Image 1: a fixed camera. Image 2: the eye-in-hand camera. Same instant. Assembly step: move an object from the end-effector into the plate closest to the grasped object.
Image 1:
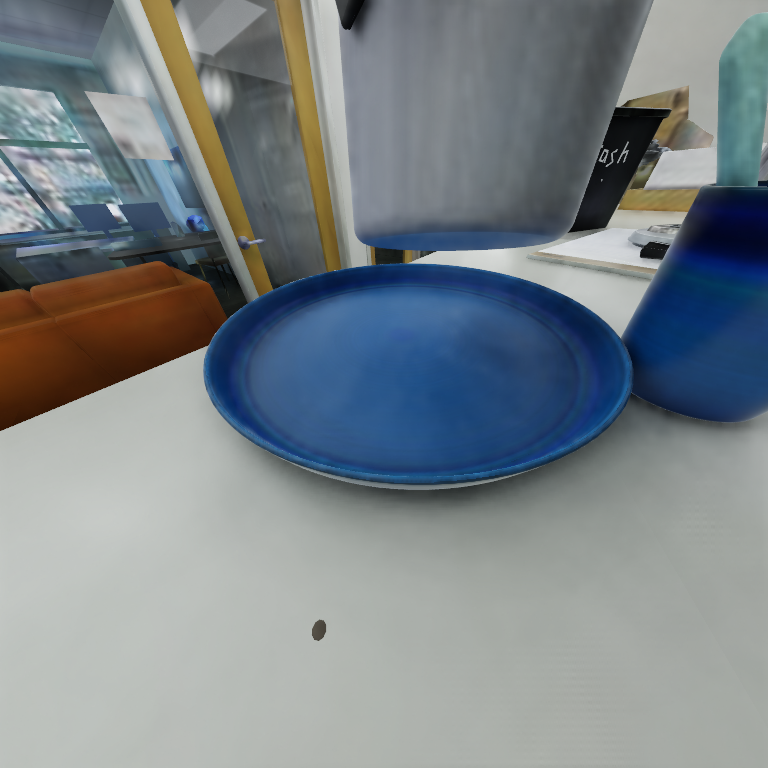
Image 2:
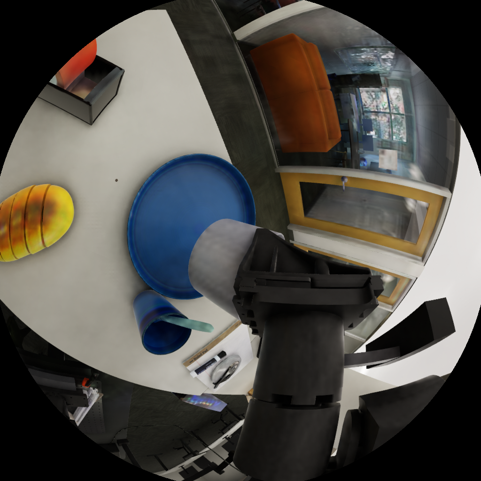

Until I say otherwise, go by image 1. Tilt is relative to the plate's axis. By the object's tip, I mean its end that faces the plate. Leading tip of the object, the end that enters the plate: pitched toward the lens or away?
Toward the lens
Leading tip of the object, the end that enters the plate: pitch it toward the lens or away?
Away
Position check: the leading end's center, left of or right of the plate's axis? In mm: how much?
Right, 27.7 mm
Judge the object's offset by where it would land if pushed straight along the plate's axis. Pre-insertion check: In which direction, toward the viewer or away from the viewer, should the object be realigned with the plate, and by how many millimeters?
Toward the viewer, 8.5 mm
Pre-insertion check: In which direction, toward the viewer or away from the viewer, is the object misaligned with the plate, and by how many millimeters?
Away from the viewer, 8.5 mm
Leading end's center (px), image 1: [450, 244]
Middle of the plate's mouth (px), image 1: [402, 311]
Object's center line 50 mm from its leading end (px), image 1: [465, 127]
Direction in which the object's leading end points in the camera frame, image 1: [-0.01, 0.89, 0.45]
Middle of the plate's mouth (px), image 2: [204, 231]
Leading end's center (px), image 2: [215, 255]
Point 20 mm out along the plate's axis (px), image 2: [212, 233]
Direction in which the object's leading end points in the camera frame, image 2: [-0.83, -0.32, 0.46]
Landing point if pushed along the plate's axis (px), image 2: [201, 248]
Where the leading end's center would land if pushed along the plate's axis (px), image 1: [442, 307]
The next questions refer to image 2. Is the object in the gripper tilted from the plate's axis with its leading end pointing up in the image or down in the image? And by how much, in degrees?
Up, 0.9°
